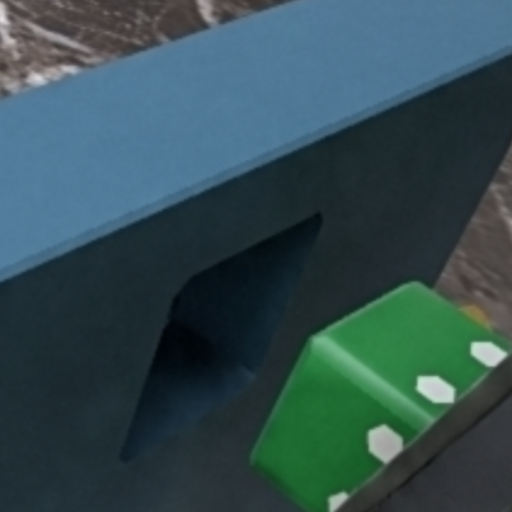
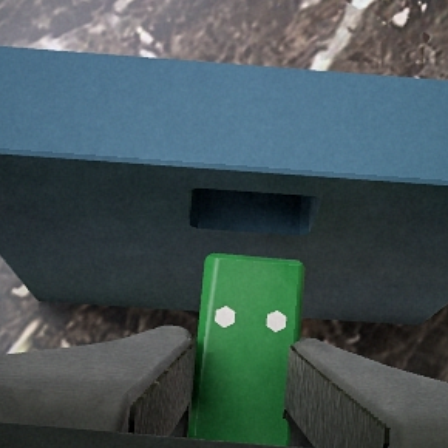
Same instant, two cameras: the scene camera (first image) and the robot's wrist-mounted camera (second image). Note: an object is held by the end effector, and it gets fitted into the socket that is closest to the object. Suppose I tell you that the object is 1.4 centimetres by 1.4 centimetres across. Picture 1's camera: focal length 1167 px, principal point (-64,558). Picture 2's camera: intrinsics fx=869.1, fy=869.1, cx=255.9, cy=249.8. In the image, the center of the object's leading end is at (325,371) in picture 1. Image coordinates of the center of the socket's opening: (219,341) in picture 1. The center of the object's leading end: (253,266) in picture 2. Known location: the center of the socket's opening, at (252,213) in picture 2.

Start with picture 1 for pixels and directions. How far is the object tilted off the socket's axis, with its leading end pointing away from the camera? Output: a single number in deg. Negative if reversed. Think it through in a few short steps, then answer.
If it were straight, the object would be seen about 73° from end-on
It's seen about 73° from end-on
Its tail end leans 73 - 73 = 0°
Answer: 0
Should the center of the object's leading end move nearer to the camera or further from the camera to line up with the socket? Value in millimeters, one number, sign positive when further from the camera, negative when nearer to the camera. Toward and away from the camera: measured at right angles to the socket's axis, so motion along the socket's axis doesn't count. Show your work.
Picture 1: leading end at (325,371), socket at (219,341)
Picture 2: leading end at (253,266), socket at (252,213)
Let g be the gap along the axis, d the offset away from picture 1's camera, and s the offset downward in picture 1
s ≈ -2.8 mm
In picture 1 it looks 8.0 mm out along the axis: 0.93 g + 0.36 d + 0.01 s = 8.0
In picture 2 it looks 0.6 mm across the axis (right is positive): 0.77 d - 0.63 s = 0.6
Solving: g = 9.2 mm, d = -1.5 mm
Answer: 1.5
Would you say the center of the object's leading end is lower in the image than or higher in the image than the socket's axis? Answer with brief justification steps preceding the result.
Leading end at (325,371), socket at (219,341)
Gap along the axis ≈ 9.2 mm
Pushed straight in, it lands at (235,309)
Its miss has a component of 35.4 px toward the top of the picture
Scale that way ≈ 12.66 px/mm
Offset = 35.4 / 12.66 = 2.8 mm
Answer: Higher
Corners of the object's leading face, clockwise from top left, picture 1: (305,332), (415,270), (342,403), (239,467)
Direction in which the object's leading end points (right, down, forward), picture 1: [-0.64, -0.65, 0.41]
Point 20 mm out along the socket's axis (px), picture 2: (245,343)
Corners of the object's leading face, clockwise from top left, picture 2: (205,250), (306,259), (297,280), (206,272)
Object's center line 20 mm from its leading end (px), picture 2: (242,404)
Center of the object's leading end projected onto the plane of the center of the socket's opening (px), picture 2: (257,207)
